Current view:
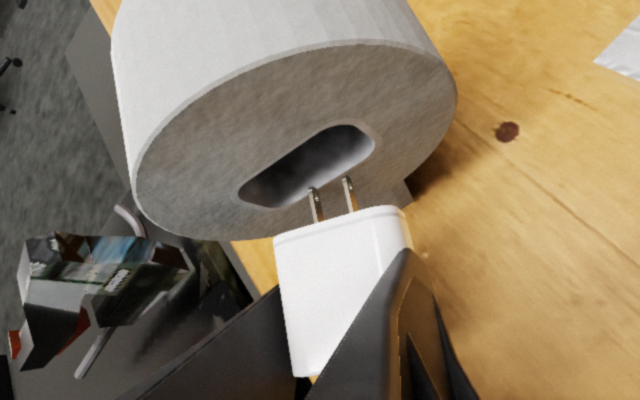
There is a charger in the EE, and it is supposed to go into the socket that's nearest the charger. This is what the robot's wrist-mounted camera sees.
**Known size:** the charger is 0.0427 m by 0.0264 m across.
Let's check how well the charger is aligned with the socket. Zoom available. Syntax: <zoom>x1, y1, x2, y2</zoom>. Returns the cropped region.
<zoom>190, 100, 490, 400</zoom>
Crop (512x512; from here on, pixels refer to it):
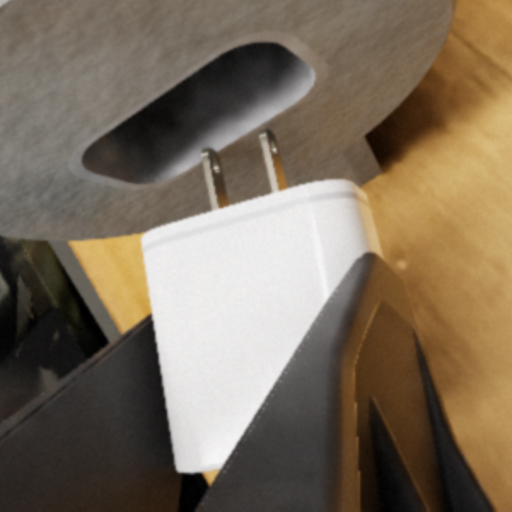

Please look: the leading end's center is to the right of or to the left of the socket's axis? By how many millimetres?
Right, 5.7 mm

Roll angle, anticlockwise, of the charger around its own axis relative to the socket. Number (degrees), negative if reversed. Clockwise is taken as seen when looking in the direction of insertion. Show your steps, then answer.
Across its leading end, its midline runs from (206, 150) to (270, 129)
Matched to the socket, that would run from (208, 151) to (268, 128)
So it's rolled about 8° clockwise
Answer: -8

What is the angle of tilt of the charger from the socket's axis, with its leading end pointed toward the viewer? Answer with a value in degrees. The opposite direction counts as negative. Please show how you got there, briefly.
If it were straight, the charger would be seen about 65° from end-on
It's seen about 70° from end-on
Its back end leans 70 - 65 = 5° away from the viewer, so its leading end points toward the viewer
Answer: 5

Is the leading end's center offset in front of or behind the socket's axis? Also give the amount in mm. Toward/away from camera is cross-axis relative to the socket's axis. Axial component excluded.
Behind, 10.7 mm

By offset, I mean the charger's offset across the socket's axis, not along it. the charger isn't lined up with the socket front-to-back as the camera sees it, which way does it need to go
forward, toward the camera

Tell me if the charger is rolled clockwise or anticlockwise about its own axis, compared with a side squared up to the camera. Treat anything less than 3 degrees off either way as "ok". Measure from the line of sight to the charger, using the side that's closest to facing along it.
Anticlockwise

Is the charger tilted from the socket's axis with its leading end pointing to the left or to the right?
Right

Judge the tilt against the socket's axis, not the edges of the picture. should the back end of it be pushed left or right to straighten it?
right

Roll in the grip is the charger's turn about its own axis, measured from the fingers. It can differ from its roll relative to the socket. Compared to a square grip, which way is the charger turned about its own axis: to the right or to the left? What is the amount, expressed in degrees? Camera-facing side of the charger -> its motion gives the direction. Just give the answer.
Right, 11 degrees
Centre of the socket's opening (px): (199, 121)
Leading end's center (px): (237, 140)
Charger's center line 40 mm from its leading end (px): (279, 341)
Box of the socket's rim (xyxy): [81, 42, 314, 184]
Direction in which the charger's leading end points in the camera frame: [-0.18, -0.94, 0.30]
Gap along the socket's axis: 1.3 mm
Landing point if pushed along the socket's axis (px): (235, 134)
